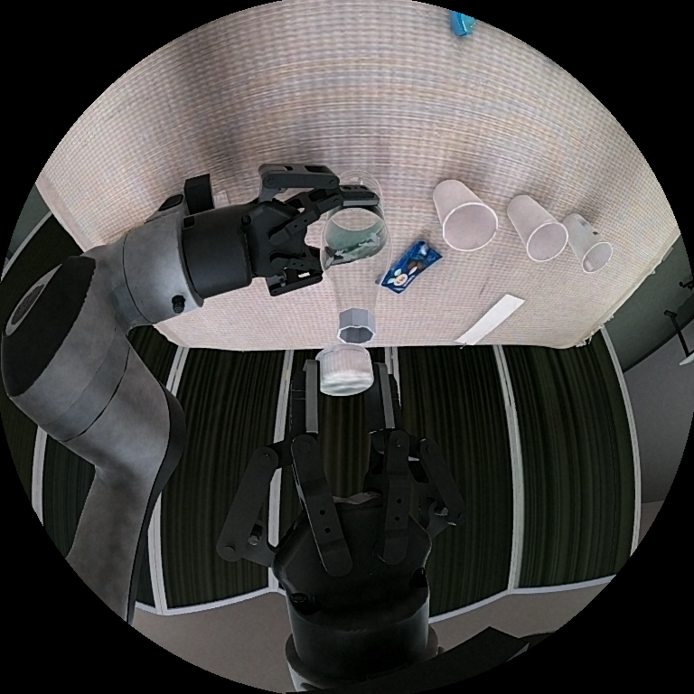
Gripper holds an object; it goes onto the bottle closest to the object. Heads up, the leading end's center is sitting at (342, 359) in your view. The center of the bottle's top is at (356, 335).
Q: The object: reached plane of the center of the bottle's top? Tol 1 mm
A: no
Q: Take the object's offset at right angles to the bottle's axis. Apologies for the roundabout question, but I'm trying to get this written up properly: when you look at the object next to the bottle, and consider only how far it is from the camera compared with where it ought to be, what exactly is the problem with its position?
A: It's too close to the camera
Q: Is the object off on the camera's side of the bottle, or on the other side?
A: the camera's side
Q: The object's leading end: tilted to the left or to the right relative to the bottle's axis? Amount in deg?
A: 7° left
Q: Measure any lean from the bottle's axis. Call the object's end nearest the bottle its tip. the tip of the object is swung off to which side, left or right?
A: left
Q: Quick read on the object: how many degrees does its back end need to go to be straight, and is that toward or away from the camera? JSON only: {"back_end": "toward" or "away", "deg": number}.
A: {"back_end": "away", "deg": 5}
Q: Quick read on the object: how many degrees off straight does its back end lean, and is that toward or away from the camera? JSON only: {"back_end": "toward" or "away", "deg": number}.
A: {"back_end": "toward", "deg": 5}
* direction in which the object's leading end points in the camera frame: [-0.10, -0.83, 0.54]
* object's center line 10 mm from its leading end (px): (344, 374)
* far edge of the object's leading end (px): (343, 371)
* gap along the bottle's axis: 24 mm
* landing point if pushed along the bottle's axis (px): (343, 324)
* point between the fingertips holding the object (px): (343, 377)
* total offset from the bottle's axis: 15 mm
